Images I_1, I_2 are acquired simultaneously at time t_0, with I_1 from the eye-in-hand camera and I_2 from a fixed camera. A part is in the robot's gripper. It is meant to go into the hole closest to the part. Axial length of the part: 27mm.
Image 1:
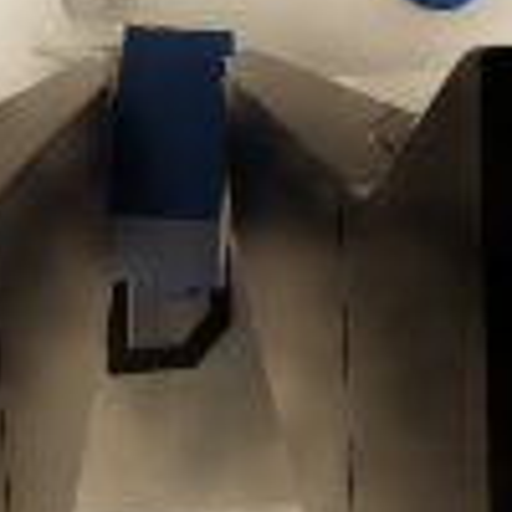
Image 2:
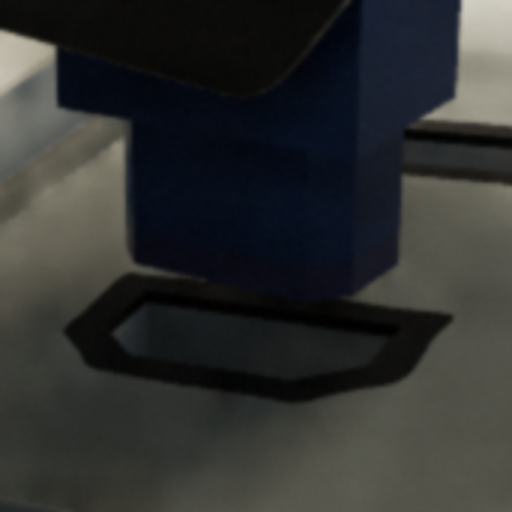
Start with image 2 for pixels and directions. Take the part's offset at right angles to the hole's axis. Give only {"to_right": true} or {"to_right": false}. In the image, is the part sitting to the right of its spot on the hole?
{"to_right": true}

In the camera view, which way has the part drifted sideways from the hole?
To the right

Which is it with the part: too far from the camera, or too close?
Too close to the camera, 2 mm.

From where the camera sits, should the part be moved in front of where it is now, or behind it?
behind
